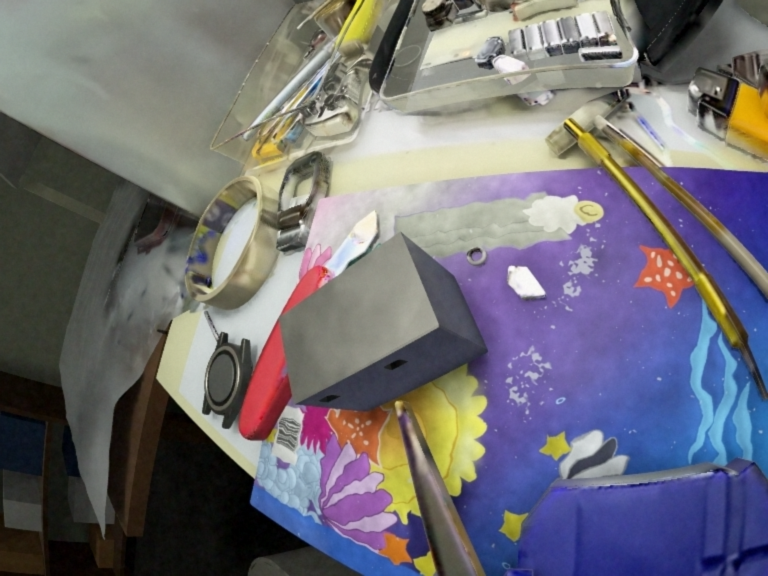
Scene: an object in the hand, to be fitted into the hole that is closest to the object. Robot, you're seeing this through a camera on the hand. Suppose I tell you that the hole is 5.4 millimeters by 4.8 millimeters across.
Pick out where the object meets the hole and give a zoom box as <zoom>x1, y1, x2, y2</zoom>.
<zoom>310, 330, 500, 520</zoom>
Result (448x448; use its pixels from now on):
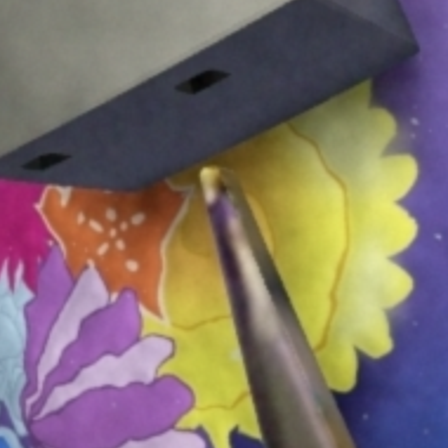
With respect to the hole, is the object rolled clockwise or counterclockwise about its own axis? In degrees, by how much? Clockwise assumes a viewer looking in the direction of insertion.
Counterclockwise, 2°
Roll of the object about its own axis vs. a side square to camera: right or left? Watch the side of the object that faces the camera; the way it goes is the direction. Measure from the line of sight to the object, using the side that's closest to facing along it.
Left
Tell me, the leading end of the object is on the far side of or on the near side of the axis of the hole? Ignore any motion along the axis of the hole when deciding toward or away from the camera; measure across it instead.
Near side
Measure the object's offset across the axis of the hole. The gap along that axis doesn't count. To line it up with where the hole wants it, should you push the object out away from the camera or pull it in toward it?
Push out
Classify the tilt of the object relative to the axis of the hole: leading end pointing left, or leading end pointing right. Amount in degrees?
Left, 1°
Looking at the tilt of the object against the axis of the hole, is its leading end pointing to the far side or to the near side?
Far side
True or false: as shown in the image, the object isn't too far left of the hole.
False
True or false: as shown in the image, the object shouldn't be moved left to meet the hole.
True
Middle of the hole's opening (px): (201, 81)
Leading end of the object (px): (213, 167)
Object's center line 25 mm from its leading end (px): (293, 397)
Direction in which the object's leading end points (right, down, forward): [-0.27, -0.69, 0.67]
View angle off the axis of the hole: 70°
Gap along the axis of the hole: 0.011 m
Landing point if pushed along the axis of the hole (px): (182, 72)
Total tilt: 11°
